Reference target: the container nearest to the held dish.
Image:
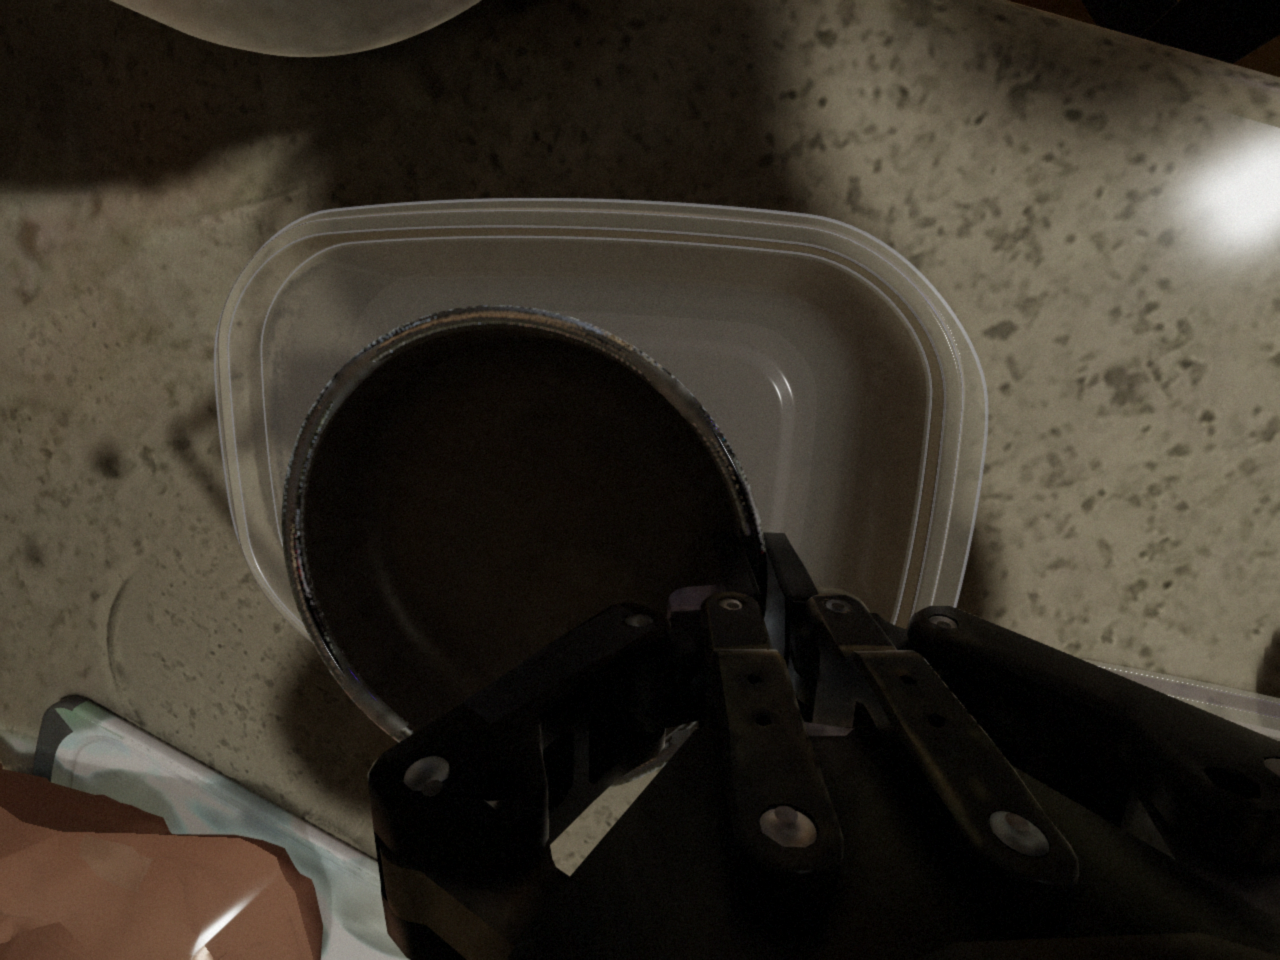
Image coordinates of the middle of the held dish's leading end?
x=541, y=539
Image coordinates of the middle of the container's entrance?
x=539, y=481
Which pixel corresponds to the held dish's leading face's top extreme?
x=535, y=353
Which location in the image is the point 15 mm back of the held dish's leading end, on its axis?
x=522, y=556
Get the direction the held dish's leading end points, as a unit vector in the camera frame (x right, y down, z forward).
[0.21, -0.23, 0.95]
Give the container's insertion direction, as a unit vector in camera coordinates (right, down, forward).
[0.26, -0.24, 0.94]
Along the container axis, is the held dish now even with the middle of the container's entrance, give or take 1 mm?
No
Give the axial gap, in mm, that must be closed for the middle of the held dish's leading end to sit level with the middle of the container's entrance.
7.3 mm
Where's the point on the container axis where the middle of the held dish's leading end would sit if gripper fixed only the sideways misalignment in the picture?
x=529, y=487
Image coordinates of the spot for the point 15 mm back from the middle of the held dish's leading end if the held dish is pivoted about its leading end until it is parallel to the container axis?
x=520, y=556
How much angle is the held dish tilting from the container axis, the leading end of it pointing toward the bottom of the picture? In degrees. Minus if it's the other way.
1
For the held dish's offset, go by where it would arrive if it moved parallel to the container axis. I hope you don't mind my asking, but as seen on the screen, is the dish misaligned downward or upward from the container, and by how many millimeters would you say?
Downward, 15.9 mm
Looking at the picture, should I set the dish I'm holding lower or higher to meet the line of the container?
higher
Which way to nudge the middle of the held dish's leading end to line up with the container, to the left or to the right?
Left
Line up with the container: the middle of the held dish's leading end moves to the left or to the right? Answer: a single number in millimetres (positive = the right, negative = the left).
-3.3
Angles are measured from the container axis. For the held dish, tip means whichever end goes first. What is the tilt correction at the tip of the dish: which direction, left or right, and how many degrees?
Right, 3°
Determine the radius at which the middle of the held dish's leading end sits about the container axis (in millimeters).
16.2
